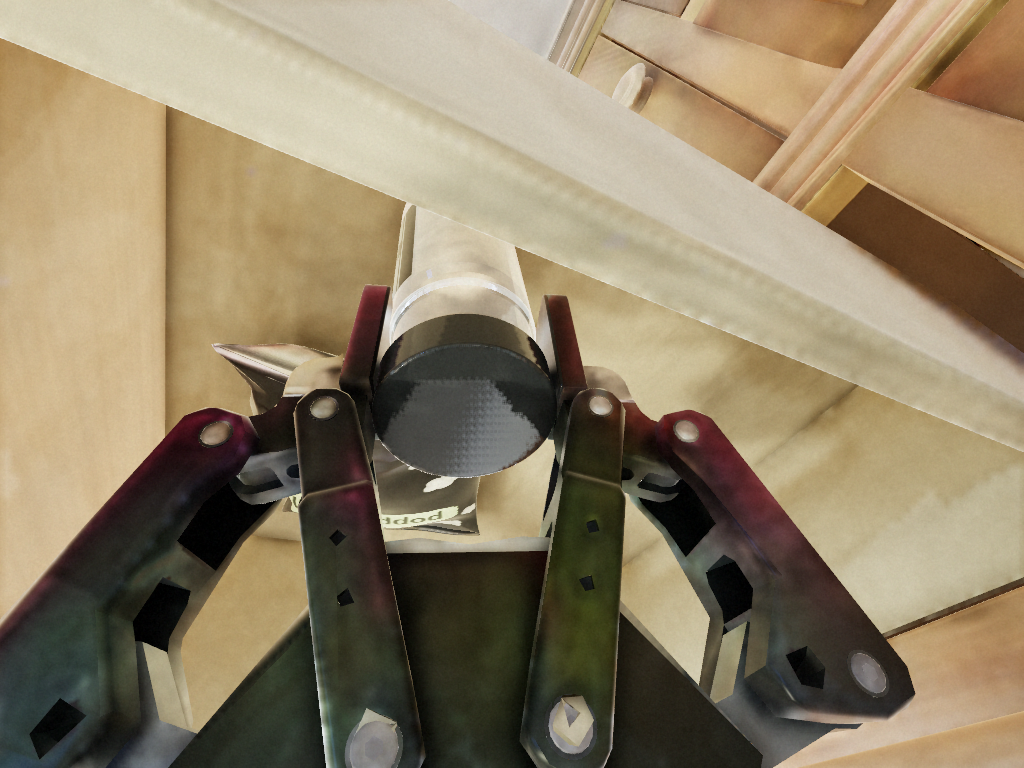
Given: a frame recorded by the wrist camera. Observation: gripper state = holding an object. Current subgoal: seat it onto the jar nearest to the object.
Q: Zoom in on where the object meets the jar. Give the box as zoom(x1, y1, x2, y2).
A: zoom(310, 280, 590, 560)
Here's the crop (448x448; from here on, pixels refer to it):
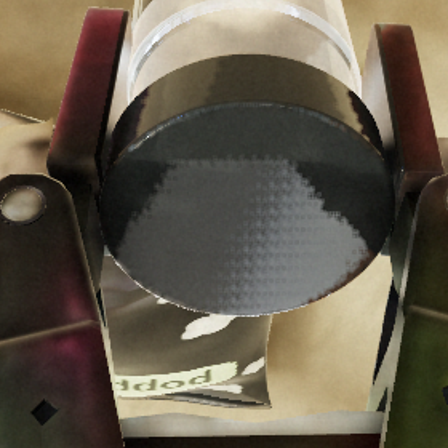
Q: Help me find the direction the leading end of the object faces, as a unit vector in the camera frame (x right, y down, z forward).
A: [-0.11, -0.64, 0.76]
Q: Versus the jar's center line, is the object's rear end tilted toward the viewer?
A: yes
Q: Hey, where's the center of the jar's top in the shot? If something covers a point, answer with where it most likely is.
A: (248, 148)
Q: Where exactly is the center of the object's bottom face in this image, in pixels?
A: (248, 170)
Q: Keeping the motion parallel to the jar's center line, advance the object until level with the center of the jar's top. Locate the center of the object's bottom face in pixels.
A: (247, 149)
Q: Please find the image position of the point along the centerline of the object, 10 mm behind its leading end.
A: (250, 212)
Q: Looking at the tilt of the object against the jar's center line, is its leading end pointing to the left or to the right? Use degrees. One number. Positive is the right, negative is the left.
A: -0.2
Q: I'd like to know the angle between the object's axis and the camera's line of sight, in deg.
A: 40.2 degrees
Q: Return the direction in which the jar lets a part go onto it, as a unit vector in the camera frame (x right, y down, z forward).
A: [-0.11, -0.69, 0.72]
